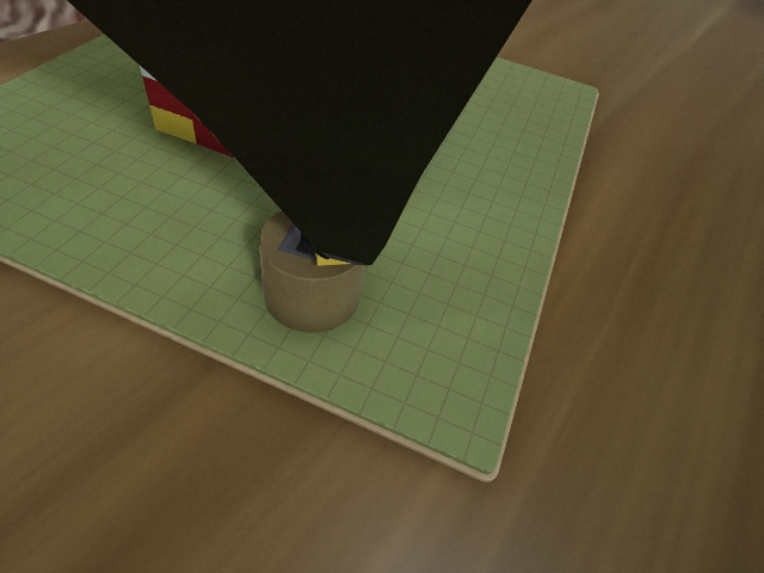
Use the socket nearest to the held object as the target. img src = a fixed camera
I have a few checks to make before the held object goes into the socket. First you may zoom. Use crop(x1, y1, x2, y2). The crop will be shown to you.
crop(260, 180, 410, 330)
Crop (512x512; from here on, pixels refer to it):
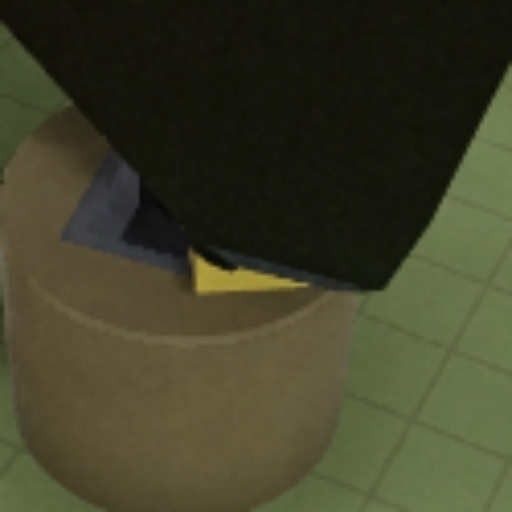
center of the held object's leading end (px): (249, 245)
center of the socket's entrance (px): (184, 200)
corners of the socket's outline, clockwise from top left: (139, 132), (280, 171), (232, 273), (83, 231)
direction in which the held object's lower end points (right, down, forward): [-0.13, 0.65, 0.75]
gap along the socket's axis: 2 mm
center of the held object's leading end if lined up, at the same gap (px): (185, 177)
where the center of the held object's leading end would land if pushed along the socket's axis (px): (247, 268)

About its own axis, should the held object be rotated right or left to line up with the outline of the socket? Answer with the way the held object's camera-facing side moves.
left

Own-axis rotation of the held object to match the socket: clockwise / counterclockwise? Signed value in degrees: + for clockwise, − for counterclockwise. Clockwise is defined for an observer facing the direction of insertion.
26

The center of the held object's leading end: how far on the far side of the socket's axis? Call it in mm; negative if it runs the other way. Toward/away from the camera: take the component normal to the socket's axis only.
-6

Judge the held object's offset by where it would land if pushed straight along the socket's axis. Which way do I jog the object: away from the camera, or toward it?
away

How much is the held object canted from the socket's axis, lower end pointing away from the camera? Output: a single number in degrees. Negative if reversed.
-1

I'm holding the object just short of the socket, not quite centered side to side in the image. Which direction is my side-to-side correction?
Leftward.

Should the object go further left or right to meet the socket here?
left

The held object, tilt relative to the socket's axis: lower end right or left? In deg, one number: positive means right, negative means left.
0
